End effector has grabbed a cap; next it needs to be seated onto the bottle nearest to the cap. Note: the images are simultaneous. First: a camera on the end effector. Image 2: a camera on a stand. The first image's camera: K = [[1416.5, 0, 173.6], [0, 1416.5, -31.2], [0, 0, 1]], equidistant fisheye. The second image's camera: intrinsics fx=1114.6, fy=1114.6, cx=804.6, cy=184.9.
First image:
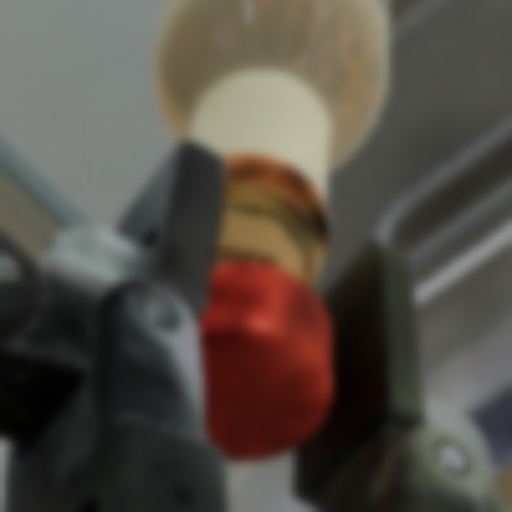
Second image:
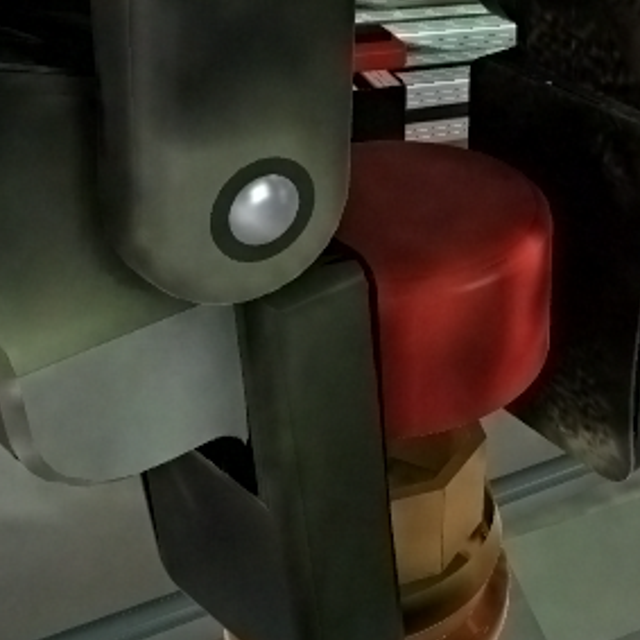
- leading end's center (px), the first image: [242, 333]
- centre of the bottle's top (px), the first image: [234, 301]
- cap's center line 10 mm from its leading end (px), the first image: [238, 379]
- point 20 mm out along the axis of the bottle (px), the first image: [221, 385]
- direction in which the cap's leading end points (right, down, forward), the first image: [0.10, -0.39, 0.92]
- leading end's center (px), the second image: [401, 343]
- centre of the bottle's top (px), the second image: [374, 433]
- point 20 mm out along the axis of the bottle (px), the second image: [374, 246]
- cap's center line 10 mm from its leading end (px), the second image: [397, 243]
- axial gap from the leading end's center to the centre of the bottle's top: 12.3 mm
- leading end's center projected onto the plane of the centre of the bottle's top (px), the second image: [400, 455]
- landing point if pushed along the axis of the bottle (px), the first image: [249, 284]
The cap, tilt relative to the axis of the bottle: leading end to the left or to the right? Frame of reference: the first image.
left
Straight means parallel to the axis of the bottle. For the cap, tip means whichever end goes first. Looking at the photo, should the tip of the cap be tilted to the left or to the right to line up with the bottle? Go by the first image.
To the right.
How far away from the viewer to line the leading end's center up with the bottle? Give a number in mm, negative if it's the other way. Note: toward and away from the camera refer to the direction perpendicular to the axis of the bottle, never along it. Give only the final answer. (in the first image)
3.4
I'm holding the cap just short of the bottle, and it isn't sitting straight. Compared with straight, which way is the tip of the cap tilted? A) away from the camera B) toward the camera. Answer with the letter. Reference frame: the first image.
B
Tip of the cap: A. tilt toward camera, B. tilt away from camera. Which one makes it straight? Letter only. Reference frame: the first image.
B
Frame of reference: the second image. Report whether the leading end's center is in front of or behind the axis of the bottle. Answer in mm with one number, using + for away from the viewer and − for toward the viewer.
-3.2
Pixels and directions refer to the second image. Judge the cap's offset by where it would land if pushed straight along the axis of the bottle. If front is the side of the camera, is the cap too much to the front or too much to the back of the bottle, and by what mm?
Too much to the front, 3.2 mm.
